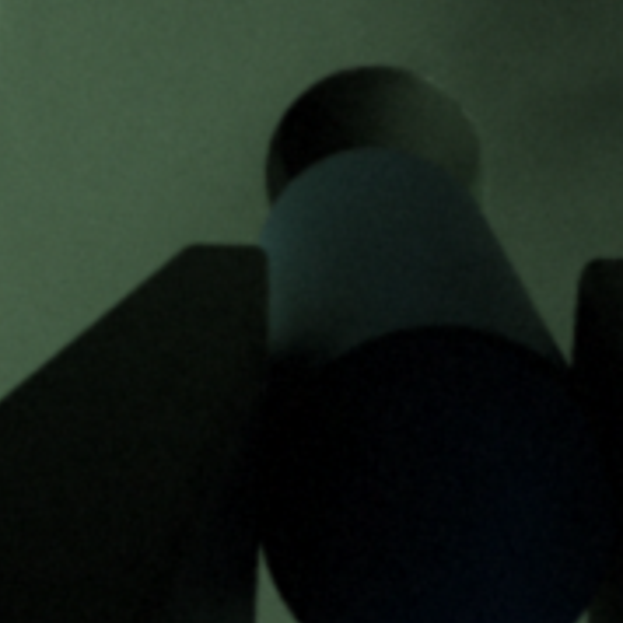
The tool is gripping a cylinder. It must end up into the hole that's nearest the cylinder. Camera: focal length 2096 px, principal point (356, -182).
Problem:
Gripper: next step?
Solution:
Swing the cylinder's back end 5° to the left and 3° toward the bottom of the picture, pivoting on its leading end. Move the cylinder 1.6 mm toward the top of the picture. Then push it straight in.
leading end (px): (375, 264)
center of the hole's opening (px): (376, 174)
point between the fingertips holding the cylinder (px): (391, 354)
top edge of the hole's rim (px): (376, 65)
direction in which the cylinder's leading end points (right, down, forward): [-0.05, 0.00, 1.00]
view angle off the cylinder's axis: 12°
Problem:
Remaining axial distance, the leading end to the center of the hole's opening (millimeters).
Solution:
Unclear from nearly end-on: about 17 to 35 mm. A side view would settle it.
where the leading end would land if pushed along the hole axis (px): (381, 195)
